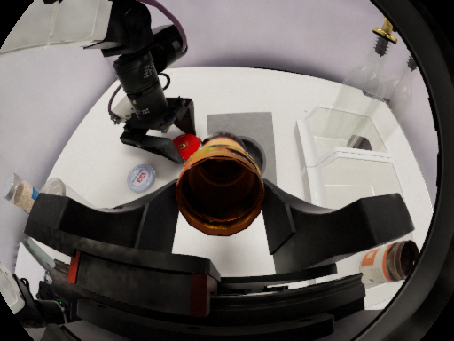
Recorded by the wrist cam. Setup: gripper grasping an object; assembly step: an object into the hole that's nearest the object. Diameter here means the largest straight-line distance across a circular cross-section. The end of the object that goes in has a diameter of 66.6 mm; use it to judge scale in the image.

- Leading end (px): (222, 154)
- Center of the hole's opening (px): (240, 161)
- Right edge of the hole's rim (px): (263, 161)
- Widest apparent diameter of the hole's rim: 45 px
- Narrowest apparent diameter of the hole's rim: 45 px
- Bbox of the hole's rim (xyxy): [217, 138, 263, 184]
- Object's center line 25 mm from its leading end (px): (222, 158)
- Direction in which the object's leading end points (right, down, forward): [-0.01, -0.31, 0.95]

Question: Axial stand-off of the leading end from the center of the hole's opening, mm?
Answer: Can't tell exactly from nearly end-on: probably 15 to 43 mm. A side view would help.
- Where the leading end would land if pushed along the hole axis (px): (222, 155)
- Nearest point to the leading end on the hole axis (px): (241, 161)

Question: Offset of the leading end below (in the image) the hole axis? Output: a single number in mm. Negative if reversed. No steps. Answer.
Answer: -10.0

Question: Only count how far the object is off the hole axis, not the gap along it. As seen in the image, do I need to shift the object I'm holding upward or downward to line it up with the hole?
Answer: downward

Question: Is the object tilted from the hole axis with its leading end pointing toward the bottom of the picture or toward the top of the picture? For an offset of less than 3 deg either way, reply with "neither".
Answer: Up
